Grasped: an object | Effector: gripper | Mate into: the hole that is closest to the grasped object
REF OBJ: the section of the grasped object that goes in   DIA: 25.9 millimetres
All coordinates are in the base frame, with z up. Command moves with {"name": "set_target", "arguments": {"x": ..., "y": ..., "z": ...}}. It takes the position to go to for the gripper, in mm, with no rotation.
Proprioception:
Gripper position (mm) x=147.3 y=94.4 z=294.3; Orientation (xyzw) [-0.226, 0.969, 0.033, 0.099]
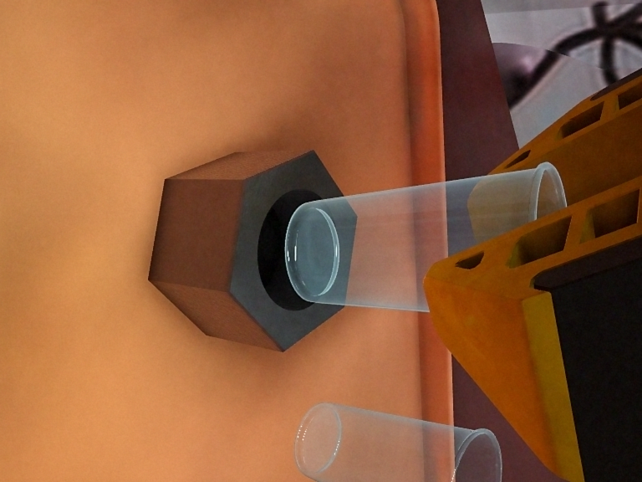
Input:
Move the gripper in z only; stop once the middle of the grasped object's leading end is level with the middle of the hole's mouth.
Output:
{"name": "set_target", "arguments": {"x": 147.3, "y": 94.4, "z": 290.5}}
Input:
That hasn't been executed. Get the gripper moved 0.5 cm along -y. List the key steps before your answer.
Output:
Now at x=147.3 y=94.4 z=294.3
Move by x=0.0 y=-5.0 z=0.0
x: 147.3 + 0.0 = 147.3
y: 94.4 - 5.0 = 89.4
z: 294.3 + 0.0 = 294.3
Final answer: {"name": "set_target", "arguments": {"x": 147.3, "y": 89.4, "z": 294.3}}
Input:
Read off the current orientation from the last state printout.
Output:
[-0.226, 0.969, 0.033, 0.099]
